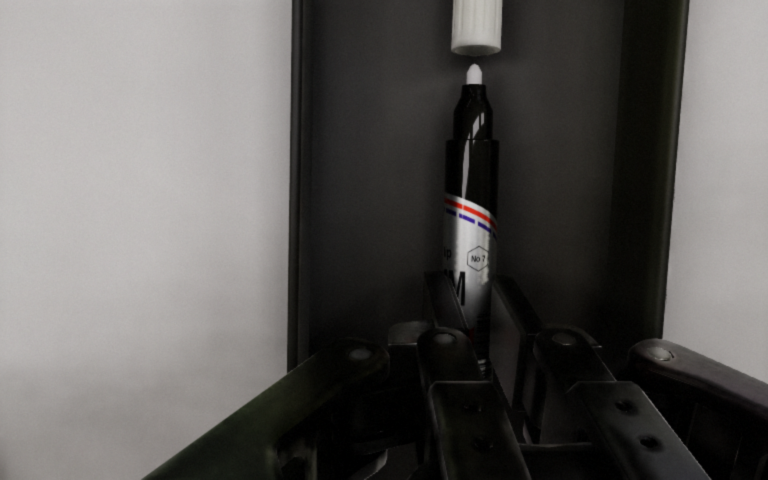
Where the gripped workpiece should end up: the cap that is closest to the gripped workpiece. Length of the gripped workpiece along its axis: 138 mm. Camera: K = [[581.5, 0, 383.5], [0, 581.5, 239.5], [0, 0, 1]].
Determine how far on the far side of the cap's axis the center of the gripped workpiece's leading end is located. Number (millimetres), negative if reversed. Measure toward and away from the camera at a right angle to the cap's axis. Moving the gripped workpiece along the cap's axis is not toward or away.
-1.5

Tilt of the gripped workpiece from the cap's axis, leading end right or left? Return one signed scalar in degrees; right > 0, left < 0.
-0.6

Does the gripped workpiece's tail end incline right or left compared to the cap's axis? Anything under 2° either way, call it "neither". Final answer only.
neither
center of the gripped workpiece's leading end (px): (474, 63)
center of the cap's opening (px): (475, 51)
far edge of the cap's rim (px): (475, 55)
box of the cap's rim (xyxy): [454, 46, 496, 55]
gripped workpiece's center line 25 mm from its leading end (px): (472, 154)
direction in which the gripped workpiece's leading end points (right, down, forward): [0.01, -0.99, -0.10]
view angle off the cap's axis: 77.8°
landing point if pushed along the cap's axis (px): (475, 50)
